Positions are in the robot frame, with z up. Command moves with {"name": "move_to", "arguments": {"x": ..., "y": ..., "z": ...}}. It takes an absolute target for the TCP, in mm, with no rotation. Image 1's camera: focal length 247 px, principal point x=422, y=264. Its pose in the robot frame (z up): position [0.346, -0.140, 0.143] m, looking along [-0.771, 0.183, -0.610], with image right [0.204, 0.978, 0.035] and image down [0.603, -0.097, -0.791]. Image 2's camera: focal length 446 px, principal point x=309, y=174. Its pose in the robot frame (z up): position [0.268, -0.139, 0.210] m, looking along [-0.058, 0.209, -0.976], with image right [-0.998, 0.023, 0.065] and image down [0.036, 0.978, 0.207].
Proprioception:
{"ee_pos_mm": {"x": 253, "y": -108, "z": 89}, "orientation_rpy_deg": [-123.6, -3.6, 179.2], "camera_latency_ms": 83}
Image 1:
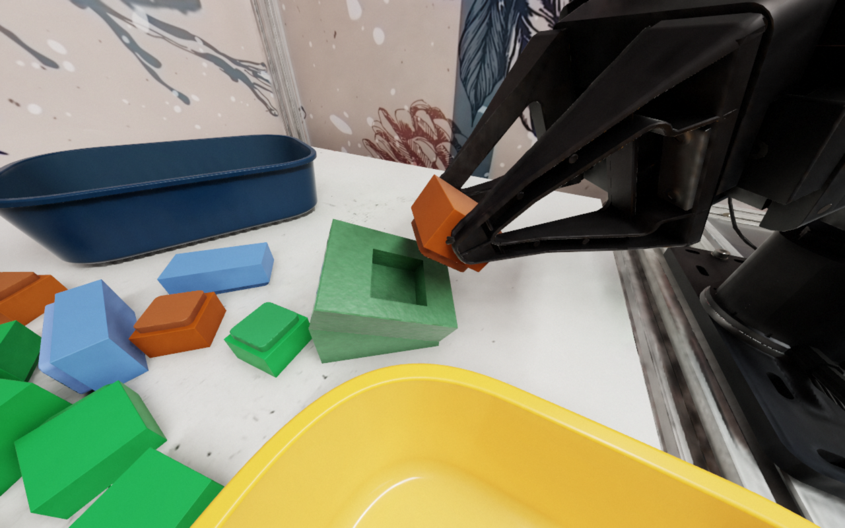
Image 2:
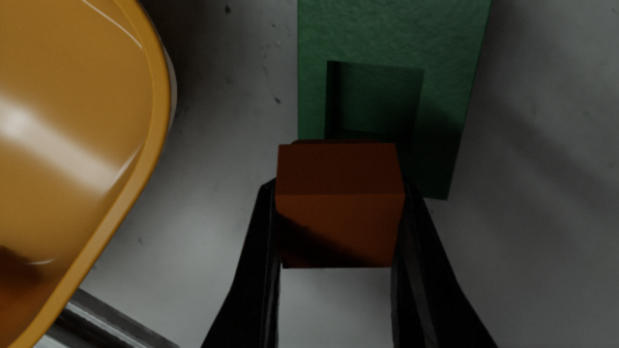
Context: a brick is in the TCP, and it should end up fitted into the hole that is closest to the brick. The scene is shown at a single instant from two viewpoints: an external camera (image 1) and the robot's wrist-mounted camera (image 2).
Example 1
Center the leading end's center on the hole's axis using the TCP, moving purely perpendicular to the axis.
{"name": "move_to", "arguments": {"x": 247, "y": -111, "z": 92}}
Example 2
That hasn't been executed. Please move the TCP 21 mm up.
{"name": "move_to", "arguments": {"x": 253, "y": -108, "z": 110}}
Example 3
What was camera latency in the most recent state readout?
83 ms
